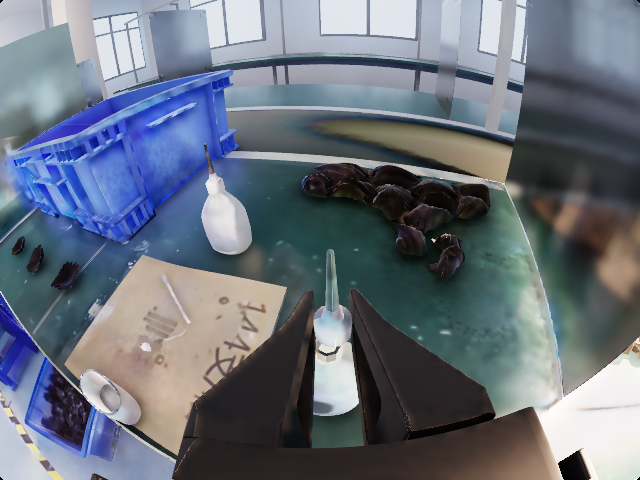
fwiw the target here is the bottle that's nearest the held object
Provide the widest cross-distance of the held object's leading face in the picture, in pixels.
38 px

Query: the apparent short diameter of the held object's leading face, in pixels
32 px

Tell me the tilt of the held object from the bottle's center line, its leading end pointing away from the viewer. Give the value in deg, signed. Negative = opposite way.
-2

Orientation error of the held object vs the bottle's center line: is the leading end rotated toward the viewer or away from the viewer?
toward

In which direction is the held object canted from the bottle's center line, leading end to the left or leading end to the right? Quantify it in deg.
right, 1°

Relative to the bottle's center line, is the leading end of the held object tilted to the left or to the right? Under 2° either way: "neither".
neither

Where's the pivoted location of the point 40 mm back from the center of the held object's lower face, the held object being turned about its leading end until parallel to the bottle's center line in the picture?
[333, 269]

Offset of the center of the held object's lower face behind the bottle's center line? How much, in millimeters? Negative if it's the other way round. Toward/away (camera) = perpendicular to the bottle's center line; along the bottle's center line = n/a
+3

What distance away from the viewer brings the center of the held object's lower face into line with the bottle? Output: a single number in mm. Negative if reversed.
-3

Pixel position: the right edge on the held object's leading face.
[352, 330]

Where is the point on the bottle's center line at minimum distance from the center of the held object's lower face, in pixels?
[327, 336]

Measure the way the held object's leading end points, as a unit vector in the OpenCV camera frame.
[0.05, 0.77, 0.64]

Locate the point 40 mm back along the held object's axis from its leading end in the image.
[330, 266]

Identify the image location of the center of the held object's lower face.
[333, 331]

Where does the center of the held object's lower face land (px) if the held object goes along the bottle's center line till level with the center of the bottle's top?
[332, 338]

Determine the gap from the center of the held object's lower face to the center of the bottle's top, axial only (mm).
7 mm
